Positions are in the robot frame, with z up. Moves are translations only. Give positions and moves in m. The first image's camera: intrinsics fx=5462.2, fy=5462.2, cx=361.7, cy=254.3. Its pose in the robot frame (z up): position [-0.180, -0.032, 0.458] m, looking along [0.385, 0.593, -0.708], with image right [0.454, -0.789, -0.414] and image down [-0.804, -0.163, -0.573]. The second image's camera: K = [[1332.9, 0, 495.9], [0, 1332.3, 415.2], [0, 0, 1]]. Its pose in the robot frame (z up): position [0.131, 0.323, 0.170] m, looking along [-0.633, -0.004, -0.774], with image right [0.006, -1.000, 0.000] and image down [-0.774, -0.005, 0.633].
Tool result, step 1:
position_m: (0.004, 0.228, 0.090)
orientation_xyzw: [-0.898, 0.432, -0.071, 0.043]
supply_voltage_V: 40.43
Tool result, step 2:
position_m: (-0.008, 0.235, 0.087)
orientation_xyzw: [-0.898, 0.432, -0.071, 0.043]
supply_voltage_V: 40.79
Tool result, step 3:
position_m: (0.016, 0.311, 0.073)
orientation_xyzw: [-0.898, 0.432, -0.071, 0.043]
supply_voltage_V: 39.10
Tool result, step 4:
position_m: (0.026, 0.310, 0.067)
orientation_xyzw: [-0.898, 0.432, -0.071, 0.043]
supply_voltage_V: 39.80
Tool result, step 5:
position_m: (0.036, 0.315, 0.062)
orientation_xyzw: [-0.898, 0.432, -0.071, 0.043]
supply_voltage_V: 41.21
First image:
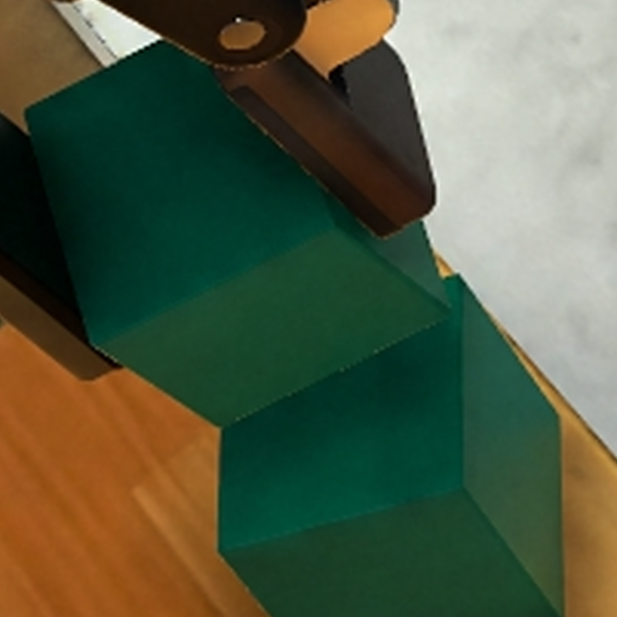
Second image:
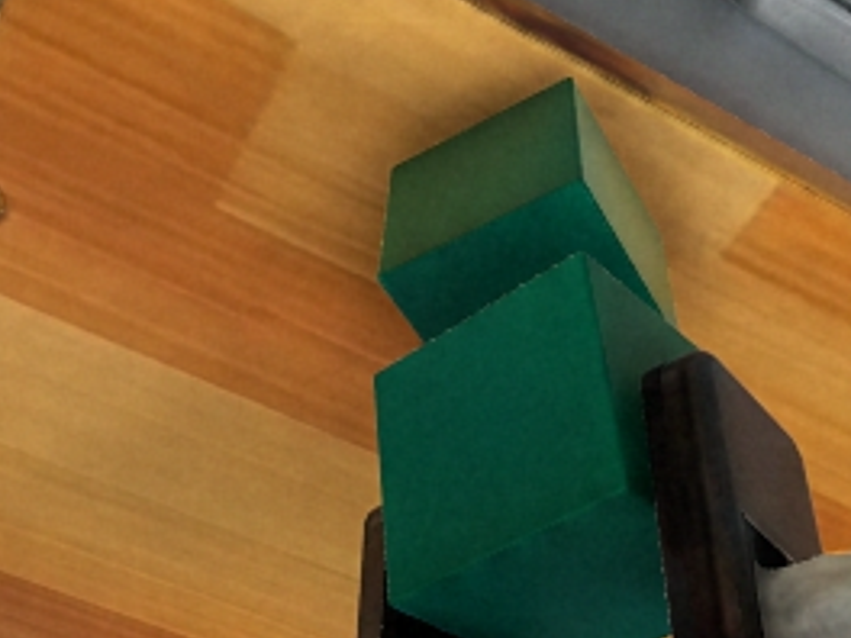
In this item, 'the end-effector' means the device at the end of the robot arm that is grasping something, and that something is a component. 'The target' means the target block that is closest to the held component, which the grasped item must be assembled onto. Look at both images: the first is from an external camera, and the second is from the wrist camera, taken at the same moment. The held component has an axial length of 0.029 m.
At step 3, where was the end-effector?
(0.016, 0.311, 0.073)
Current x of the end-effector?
0.036
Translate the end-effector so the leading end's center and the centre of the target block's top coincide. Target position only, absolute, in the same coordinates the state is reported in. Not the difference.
(0.029, 0.317, 0.042)
